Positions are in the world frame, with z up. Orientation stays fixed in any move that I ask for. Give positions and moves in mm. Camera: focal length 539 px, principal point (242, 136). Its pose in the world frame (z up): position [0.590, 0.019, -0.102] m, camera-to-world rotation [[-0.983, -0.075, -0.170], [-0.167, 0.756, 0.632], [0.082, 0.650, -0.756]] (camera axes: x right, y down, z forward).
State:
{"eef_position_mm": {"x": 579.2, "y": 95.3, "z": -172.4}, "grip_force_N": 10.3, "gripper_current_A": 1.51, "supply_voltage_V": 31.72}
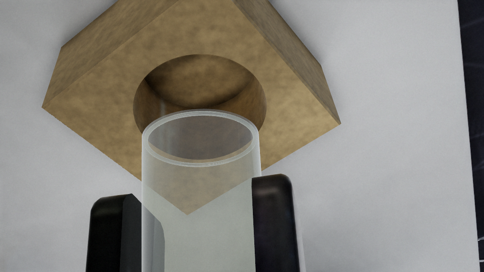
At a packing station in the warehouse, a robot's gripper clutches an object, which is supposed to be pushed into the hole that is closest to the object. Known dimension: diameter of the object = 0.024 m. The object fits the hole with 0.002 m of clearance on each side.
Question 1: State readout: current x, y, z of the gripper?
{"x": 579.2, "y": 95.3, "z": -172.4}

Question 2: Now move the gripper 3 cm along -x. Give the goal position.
{"x": 549.2, "y": 95.3, "z": -172.4}
